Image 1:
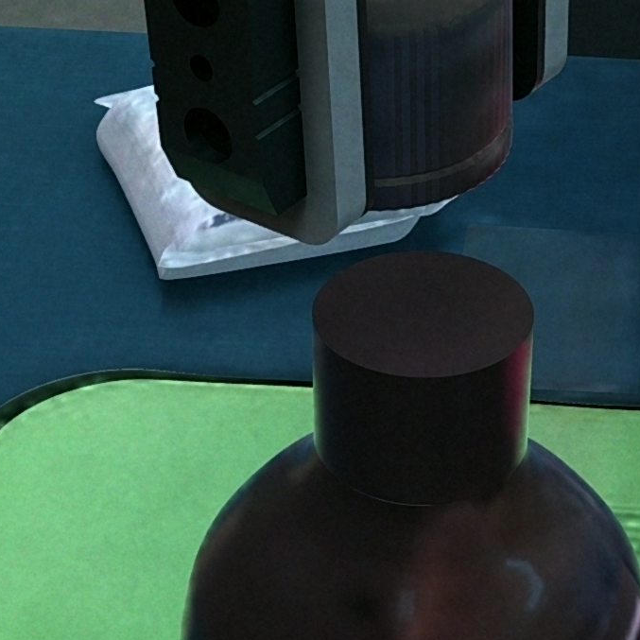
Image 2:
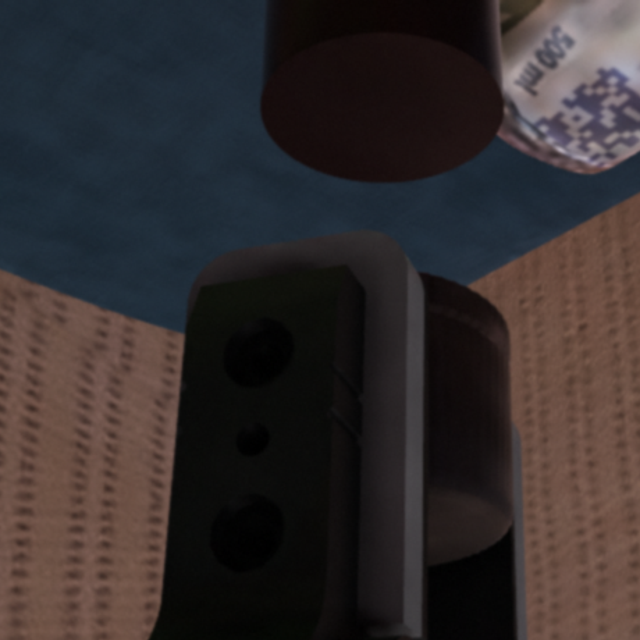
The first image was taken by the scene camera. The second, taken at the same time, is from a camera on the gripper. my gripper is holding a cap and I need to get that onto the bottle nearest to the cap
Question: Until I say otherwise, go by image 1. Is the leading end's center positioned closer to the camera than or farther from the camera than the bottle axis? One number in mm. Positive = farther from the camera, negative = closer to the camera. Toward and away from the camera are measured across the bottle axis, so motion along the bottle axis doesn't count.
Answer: -1.5
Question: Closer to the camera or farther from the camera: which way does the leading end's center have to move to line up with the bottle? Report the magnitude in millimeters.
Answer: Farther, 1.5 mm
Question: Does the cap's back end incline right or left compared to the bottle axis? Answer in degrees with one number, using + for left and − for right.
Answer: 0
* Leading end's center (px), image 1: (372, 140)
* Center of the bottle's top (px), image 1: (423, 310)
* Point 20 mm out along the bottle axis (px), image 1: (423, 173)
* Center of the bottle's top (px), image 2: (382, 115)
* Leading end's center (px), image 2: (361, 335)
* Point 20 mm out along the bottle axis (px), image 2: (381, 267)
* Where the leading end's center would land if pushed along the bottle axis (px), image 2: (364, 144)
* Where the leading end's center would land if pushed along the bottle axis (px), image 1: (375, 318)
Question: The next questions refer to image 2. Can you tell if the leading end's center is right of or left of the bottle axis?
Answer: Left
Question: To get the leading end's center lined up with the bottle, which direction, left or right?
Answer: Right
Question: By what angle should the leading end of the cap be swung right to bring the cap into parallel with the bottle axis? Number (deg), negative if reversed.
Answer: 0
